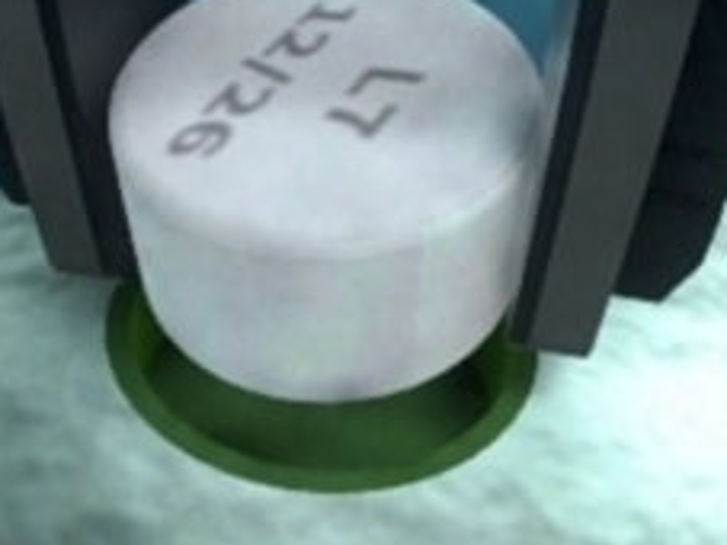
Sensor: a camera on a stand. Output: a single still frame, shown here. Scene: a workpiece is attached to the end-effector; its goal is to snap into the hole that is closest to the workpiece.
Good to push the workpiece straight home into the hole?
No. Tilt the workpiece's tail end 5 degrees right and 12 degrees away from the camera, pivoting on its bottom. Then guide it straight in.
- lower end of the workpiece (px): [330, 240]
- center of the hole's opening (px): [324, 317]
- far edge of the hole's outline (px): [334, 206]
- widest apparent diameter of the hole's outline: 385 px
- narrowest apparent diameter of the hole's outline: 263 px
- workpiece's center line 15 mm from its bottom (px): [323, 105]
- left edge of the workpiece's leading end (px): [145, 235]
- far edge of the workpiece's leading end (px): [338, 114]
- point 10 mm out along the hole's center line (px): [332, 228]
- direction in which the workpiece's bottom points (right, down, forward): [0.02, 0.61, 0.79]
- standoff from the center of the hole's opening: 8.5 mm
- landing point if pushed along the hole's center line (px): [323, 314]
